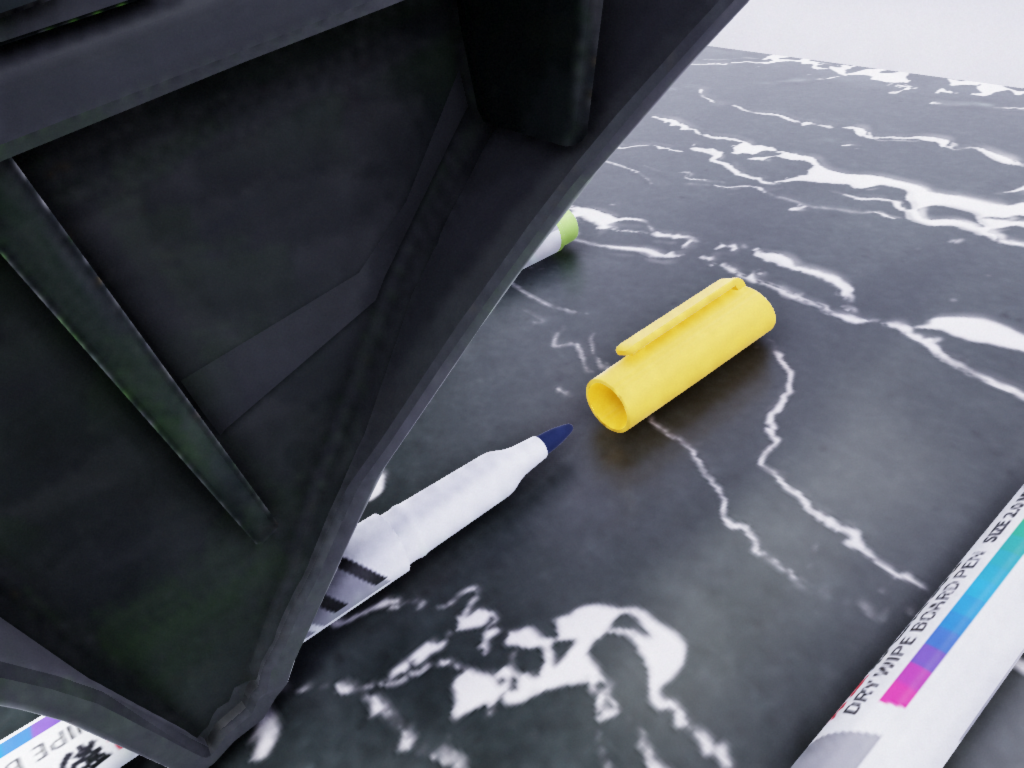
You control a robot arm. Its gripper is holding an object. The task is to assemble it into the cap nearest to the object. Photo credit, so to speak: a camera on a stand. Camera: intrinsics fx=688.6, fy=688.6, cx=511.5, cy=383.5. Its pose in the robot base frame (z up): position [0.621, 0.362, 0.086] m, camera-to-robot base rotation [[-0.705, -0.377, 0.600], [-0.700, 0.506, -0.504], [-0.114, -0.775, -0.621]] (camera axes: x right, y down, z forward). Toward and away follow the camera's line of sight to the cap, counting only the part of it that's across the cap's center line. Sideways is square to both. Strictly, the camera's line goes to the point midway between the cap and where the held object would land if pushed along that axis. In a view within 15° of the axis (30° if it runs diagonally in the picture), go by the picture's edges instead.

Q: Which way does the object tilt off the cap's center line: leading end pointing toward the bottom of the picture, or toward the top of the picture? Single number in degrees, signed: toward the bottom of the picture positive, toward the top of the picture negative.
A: 1
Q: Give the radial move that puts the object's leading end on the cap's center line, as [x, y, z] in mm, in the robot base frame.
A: [-1.8, 0.2, 1.2]
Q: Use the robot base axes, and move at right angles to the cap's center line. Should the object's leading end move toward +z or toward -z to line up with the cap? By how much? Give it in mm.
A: +z, 1.2 mm
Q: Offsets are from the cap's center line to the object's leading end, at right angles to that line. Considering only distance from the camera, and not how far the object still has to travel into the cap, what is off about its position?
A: It is too far from the camera
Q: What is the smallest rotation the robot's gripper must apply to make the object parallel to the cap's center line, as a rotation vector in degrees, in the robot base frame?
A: [-3, 0, 0]
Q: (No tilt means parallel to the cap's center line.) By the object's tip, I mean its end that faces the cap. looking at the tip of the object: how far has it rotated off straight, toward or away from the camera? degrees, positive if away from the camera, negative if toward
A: +2°
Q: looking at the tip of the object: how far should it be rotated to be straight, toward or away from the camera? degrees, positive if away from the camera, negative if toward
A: -2°
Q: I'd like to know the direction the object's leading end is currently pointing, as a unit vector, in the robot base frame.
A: [-0.09, -0.99, -0.04]
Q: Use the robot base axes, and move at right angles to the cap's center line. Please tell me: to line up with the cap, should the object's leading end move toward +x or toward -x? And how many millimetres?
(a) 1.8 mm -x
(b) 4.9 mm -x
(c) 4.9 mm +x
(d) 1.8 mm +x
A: a
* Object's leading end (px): [572, 425]
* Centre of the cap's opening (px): [607, 406]
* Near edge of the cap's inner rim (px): [619, 398]
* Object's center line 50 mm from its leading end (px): [312, 593]
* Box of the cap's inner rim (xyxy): [588, 383, 626, 429]
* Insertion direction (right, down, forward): [0.76, -0.47, 0.44]
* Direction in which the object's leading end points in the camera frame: [0.77, -0.44, 0.47]
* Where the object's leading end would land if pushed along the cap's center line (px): [599, 407]
